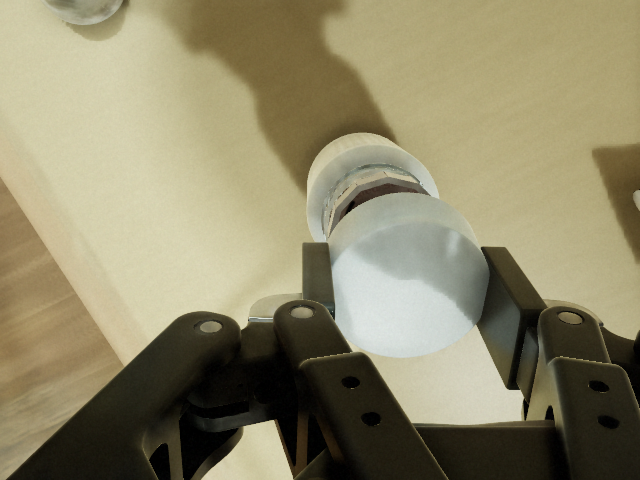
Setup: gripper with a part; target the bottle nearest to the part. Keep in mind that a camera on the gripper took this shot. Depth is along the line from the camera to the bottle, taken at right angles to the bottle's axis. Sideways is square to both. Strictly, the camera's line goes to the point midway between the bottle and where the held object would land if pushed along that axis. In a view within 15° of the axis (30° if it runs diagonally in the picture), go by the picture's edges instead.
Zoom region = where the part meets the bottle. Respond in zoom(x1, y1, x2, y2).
zoom(260, 150, 510, 400)
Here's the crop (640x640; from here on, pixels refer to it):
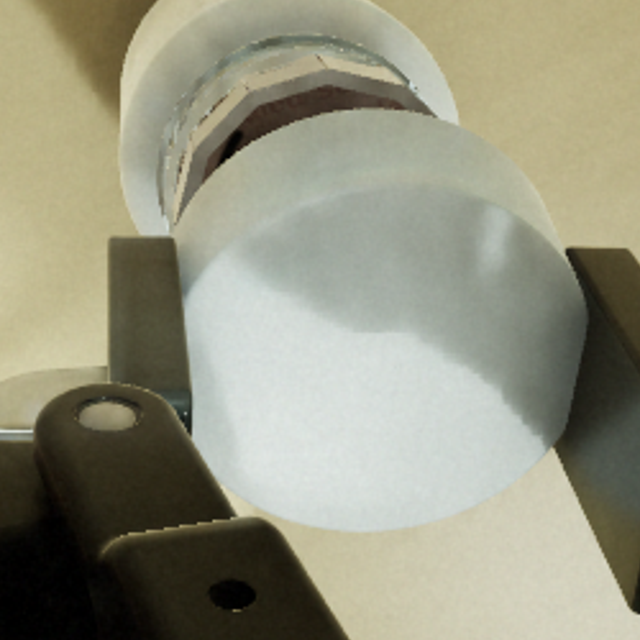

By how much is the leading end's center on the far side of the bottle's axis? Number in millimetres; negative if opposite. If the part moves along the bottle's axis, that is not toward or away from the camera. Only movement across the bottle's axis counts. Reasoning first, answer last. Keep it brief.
Leading end at (358, 285), bottle at (328, 220)
Gap along the axis ≈ 21.8 mm
Pushed straight on, it lands at (332, 235)
Its miss has a component of 15.3 px away from the camera
Scale that way ≈ 7.64 px/mm
Offset = 15.3 / 7.64 = 2.0 mm
Final answer: 2.0

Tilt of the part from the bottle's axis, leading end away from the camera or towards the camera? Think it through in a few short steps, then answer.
If it were straight, the part would be seen about 19° from end-on
It's seen about 33° from end-on
Its back end leans 33 - 19 = 14° away from the camera, so its leading end points towards the camera
Final answer: Towards

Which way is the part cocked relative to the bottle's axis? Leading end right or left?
Right
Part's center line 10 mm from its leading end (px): (370, 335)
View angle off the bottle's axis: 16 degrees
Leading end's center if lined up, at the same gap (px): (354, 268)
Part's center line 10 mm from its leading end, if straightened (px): (373, 312)
